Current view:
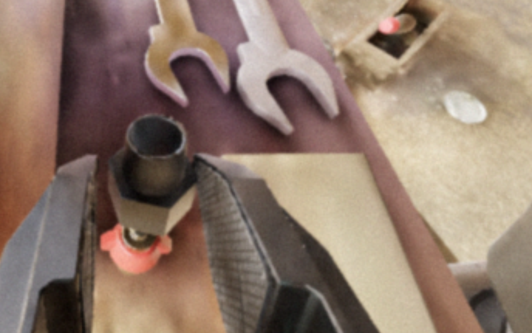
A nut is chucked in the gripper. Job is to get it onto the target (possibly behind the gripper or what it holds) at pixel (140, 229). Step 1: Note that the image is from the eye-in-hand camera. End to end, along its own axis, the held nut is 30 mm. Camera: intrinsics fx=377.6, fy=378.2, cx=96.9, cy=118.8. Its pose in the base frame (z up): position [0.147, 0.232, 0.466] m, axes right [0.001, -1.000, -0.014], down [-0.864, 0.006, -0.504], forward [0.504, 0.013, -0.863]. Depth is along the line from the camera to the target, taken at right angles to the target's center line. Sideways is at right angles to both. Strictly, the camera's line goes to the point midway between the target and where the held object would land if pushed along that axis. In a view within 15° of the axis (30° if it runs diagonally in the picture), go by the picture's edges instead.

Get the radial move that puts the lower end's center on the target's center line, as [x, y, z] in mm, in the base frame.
[-7.9, 2.7, 0.0]
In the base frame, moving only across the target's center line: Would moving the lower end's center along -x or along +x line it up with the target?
-x
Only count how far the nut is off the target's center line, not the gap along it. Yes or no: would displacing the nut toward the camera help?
Yes
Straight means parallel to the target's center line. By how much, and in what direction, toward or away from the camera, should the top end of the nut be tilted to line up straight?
11° toward the camera
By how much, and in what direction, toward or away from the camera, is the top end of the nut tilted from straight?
11° away from the camera
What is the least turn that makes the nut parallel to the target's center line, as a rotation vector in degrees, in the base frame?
[1, -12, 0]
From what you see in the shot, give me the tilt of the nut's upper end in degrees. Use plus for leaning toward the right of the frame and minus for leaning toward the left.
-5°
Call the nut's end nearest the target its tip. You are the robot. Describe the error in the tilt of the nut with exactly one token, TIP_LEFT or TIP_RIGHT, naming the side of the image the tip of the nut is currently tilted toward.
TIP_RIGHT
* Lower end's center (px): [148, 199]
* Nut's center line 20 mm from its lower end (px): [153, 159]
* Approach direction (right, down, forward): [0.01, 0.50, 0.86]
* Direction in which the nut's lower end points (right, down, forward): [0.03, 0.67, 0.74]
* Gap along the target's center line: 3.8 mm
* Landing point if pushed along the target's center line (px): [147, 203]
